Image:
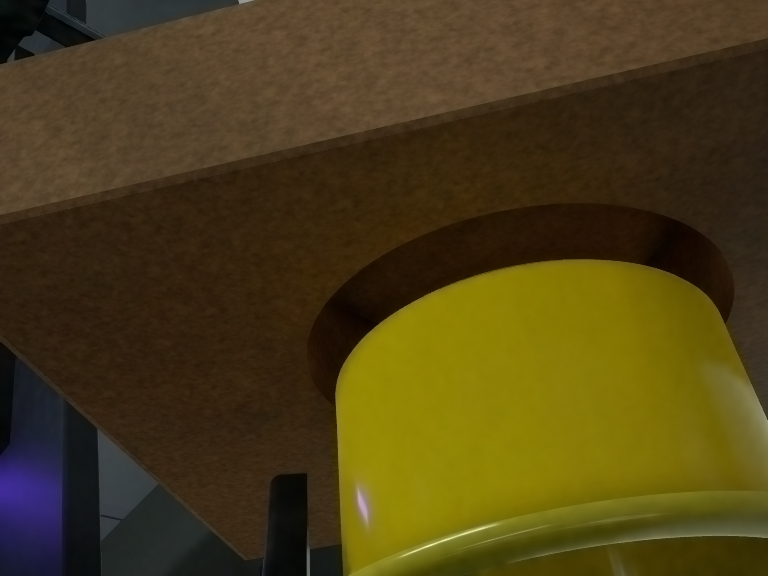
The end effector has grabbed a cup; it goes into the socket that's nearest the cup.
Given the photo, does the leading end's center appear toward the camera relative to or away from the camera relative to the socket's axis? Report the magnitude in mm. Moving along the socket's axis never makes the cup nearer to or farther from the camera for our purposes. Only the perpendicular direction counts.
away, 3.6 mm
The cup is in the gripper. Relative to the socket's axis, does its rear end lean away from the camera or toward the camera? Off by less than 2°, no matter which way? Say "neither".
neither
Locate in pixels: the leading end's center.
(524, 366)
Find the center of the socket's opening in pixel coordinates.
(518, 344)
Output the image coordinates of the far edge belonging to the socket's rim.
(537, 433)
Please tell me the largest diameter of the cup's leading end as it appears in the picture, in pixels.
378 px
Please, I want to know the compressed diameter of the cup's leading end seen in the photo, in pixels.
183 px
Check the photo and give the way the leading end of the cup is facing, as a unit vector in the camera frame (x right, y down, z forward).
[-0.10, -0.81, 0.58]
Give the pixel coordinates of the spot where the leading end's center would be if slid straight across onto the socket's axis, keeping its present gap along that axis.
(521, 357)
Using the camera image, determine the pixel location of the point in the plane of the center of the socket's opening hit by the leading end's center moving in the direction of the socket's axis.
(521, 353)
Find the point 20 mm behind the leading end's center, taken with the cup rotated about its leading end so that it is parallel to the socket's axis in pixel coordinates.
(546, 467)
